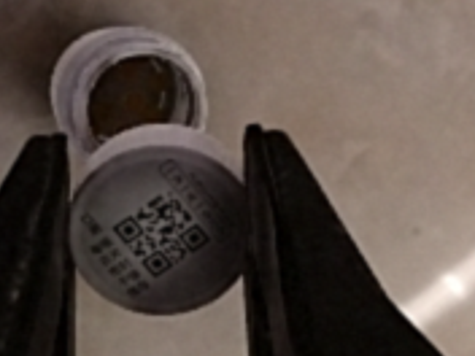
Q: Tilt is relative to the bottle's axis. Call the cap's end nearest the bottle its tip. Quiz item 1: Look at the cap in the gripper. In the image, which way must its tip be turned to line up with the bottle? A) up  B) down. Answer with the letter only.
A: B
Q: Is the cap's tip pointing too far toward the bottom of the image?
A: No
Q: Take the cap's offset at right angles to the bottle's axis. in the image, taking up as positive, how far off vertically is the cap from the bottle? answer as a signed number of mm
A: -12.8 mm
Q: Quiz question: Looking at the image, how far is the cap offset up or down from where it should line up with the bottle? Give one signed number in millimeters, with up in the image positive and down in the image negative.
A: -12.8 mm
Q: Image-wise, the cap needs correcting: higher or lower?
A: Higher
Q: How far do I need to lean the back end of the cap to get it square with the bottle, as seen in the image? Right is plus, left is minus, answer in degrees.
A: 10°
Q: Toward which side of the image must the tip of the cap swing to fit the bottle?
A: Left
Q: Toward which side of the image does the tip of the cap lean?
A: Right
